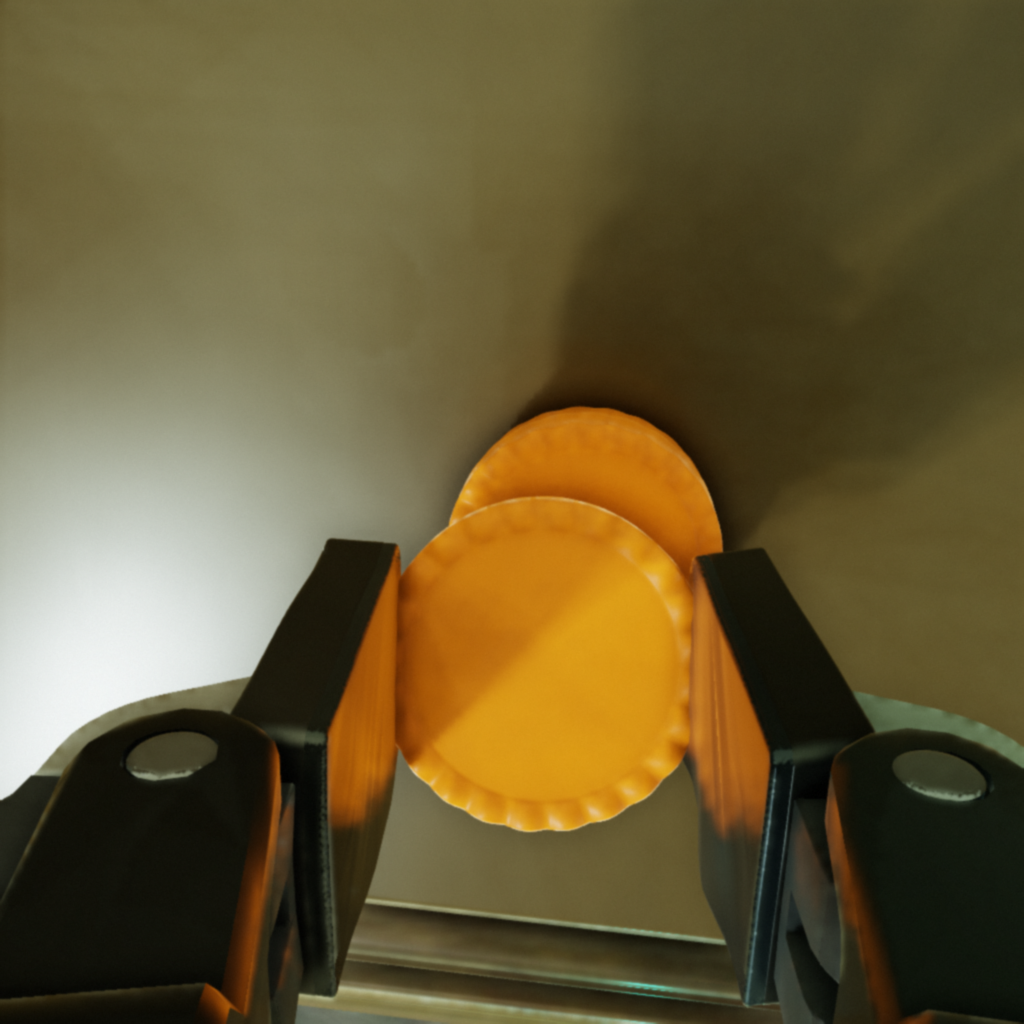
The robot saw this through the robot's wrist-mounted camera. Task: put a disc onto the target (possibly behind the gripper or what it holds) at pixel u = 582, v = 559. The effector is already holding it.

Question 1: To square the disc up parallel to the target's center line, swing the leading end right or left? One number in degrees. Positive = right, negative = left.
3

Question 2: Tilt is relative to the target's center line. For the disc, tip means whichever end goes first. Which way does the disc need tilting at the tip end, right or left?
Right

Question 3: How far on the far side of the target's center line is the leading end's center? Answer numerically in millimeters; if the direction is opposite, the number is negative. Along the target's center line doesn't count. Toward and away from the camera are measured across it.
4

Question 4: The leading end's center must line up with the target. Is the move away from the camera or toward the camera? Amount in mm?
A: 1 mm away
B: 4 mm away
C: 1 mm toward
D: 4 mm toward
D

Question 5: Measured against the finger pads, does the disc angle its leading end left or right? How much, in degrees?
0 deg

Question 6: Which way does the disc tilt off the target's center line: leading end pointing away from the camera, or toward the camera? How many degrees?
15 deg away

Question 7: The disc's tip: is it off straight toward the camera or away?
Away, by 15°.
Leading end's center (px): (541, 653)
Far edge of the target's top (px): (569, 684)
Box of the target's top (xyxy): [445, 423, 723, 684]
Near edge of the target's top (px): (597, 423)
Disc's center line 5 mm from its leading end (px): (542, 664)
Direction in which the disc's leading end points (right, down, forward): [0.02, -0.07, 1.00]
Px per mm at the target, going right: 8.7
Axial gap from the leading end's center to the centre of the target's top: 17 mm
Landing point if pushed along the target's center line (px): (550, 588)
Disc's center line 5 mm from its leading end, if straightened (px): (538, 676)
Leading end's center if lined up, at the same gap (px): (578, 622)
